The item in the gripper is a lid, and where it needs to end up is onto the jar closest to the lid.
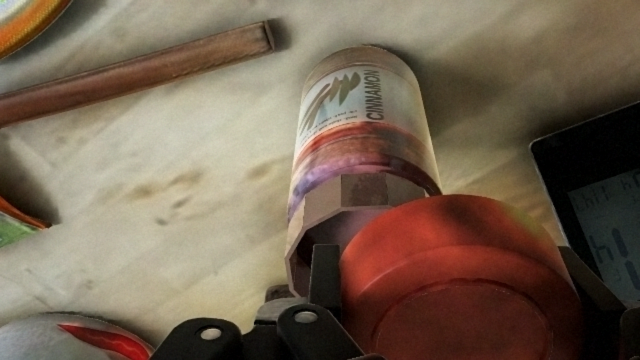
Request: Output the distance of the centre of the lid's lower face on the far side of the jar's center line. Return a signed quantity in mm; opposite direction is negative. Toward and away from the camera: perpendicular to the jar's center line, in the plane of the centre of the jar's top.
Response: -13.2

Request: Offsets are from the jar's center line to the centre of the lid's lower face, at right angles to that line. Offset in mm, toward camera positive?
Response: 13.2 mm
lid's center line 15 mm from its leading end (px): (456, 330)
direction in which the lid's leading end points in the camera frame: [0.03, -0.50, 0.86]
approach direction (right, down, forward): [0.04, -0.56, 0.83]
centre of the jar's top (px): (368, 271)
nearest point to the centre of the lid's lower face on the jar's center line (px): (370, 330)
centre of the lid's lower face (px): (446, 288)

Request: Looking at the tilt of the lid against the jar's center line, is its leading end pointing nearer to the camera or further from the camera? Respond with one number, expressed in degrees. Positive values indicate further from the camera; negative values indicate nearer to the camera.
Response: 4.0

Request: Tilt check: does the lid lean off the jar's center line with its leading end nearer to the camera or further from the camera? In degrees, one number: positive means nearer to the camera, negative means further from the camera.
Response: -4.0
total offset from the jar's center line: 24.9 mm
